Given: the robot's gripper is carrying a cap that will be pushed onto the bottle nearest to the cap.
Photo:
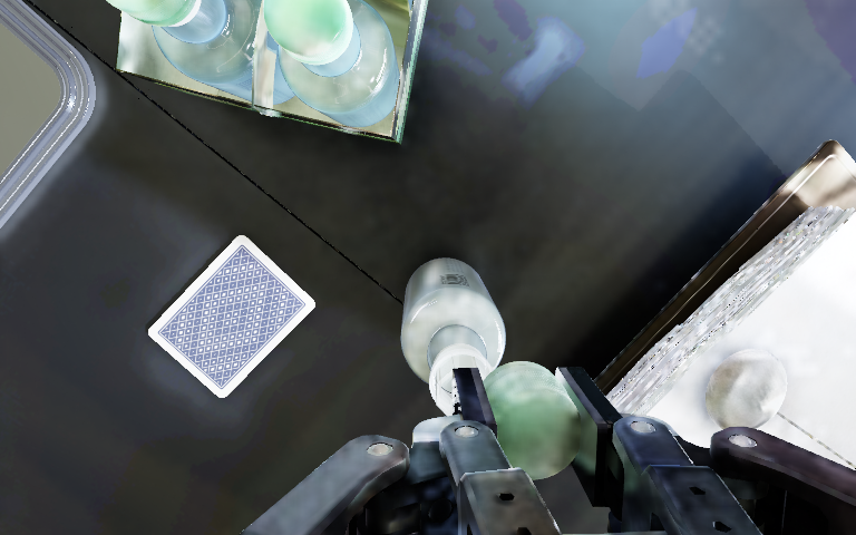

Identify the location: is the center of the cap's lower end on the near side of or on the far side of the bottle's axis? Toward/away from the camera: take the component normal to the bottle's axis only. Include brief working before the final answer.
Leading end at (519, 402), bottle at (464, 394)
Gap along the axis ≈ 35.7 mm
Pushed straight on, it lands at (501, 360)
Its miss has a component of 22.0 px to the near side
Scale that way ≈ 2.75 px/mm
Offset = 22.0 / 2.75 = 8.0 mm
Answer: near side

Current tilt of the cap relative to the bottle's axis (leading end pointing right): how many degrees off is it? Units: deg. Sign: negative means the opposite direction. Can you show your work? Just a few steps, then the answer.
Leading end at (519, 402)
20 mm back along its center line: (535, 437)
If it were straight, that would be at (532, 434)
The difference has a component of 1.8 px right
At about 4.02 px/mm, that's 1.8 / 4.02 = 0.4 mm
Its tail end leans asin(0.4 / 20) = 1° that way, so its leading end points left
Answer: -1
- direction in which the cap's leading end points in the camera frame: [-0.05, -0.20, 0.98]
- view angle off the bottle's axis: 23°
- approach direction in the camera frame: [-0.02, -0.17, 0.99]
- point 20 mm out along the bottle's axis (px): (469, 419)
